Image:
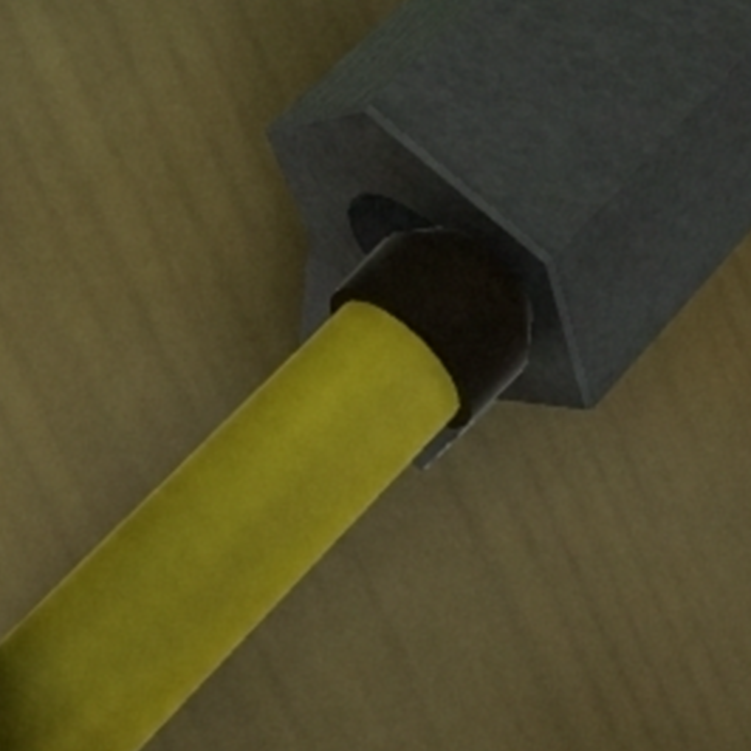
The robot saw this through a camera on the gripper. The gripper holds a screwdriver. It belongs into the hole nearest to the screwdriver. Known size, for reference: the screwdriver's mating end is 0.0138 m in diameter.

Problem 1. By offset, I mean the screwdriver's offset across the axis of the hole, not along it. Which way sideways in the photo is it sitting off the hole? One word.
right
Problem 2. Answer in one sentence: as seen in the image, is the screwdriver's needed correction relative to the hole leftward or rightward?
Its needed correction is leftward.
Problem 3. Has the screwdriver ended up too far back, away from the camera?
No
